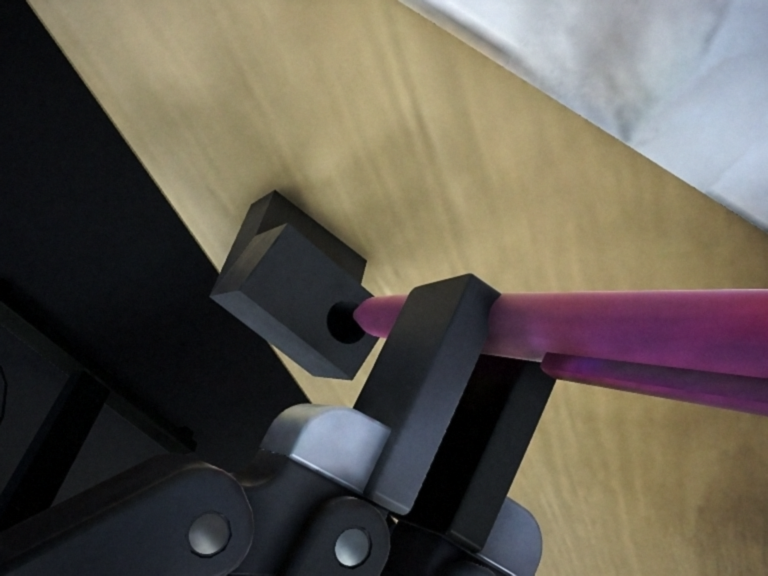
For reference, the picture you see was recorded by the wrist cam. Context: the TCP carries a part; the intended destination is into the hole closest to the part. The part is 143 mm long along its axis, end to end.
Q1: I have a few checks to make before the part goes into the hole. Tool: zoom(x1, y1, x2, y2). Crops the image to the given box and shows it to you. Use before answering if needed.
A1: zoom(300, 250, 460, 410)
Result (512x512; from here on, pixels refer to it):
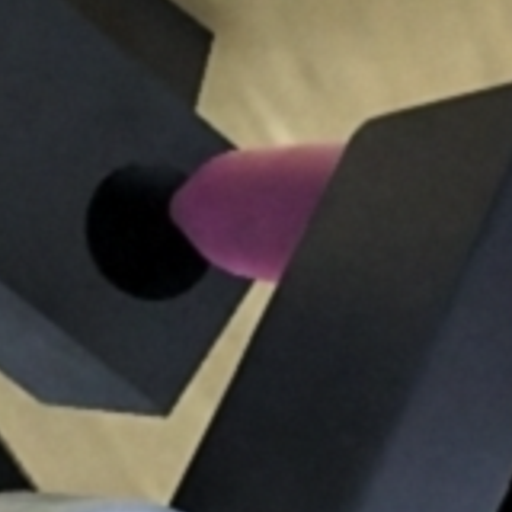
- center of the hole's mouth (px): [151, 230]
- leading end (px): [186, 208]
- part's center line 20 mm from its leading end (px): [279, 215]
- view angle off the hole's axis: 25 deg
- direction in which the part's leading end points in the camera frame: [-0.37, 0.01, 0.93]
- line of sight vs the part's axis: 20 deg
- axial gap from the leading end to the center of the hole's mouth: 10 mm
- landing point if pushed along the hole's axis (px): [132, 212]
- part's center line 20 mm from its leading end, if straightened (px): [308, 199]
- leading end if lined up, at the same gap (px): [206, 227]
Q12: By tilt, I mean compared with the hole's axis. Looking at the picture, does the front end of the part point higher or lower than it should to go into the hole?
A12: higher
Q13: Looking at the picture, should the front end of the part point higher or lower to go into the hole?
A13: lower
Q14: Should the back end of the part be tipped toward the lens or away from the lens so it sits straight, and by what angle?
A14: Away from the lens, 7°
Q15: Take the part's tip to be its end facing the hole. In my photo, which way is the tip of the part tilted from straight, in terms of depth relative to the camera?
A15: Away from the camera
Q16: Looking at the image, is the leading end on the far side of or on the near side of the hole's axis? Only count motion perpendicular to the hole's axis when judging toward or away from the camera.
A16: near side
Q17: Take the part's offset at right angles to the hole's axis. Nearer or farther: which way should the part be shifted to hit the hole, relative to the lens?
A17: Farther
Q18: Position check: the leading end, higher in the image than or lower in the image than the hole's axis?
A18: higher
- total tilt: 7 deg
